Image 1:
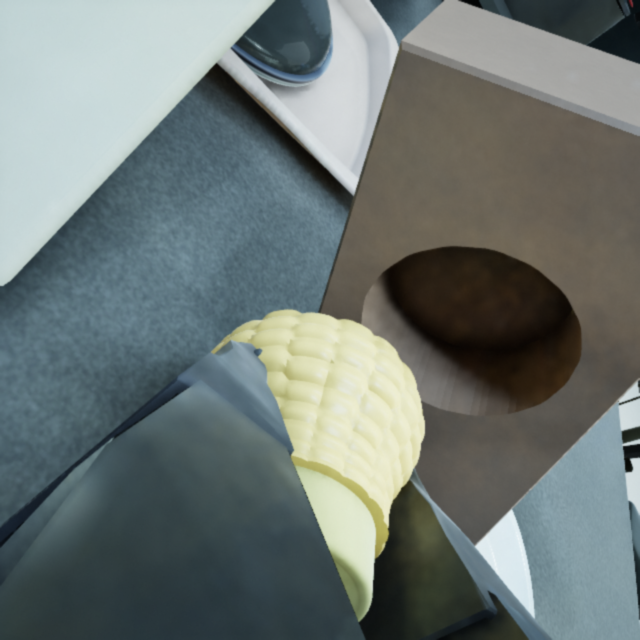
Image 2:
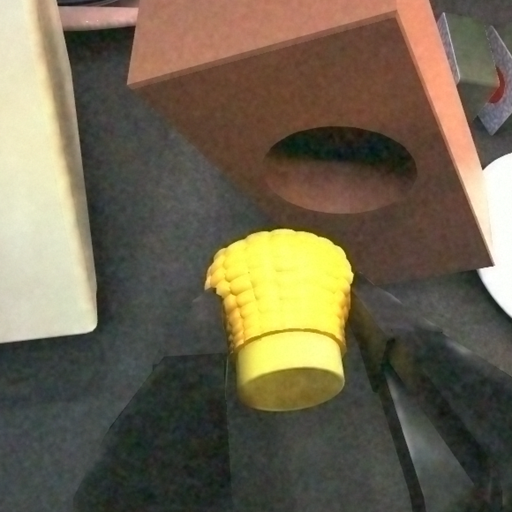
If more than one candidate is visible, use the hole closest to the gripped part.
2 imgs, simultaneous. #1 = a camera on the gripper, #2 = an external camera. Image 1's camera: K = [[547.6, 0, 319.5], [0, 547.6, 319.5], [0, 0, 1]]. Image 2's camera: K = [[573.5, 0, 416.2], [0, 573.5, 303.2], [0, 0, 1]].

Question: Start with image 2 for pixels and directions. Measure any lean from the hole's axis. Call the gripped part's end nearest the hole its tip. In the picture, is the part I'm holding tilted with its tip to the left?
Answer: Yes

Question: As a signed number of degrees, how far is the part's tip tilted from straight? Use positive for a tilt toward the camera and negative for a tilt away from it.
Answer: -12°

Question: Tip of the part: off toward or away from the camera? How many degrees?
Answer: Away, 12°

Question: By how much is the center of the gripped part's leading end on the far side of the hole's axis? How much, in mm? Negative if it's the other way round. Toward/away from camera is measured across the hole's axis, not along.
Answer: +17.5

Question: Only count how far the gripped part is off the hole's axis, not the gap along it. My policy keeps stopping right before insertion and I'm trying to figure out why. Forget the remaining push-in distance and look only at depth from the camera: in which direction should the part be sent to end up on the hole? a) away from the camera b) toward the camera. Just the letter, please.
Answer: b
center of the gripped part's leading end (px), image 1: [311, 396]
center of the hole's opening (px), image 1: [463, 339]
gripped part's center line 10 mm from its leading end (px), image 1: [302, 436]
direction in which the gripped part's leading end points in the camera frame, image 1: [0.14, -0.56, 0.82]
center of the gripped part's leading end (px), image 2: [280, 272]
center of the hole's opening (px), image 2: [340, 175]
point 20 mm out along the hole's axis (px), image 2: [341, 242]
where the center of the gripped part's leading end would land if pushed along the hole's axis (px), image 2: [282, 206]
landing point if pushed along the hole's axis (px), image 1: [347, 325]

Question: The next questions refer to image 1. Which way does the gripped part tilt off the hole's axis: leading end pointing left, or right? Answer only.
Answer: left

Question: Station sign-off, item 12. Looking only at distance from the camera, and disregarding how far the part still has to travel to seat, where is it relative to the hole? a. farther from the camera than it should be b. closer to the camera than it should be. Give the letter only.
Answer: a
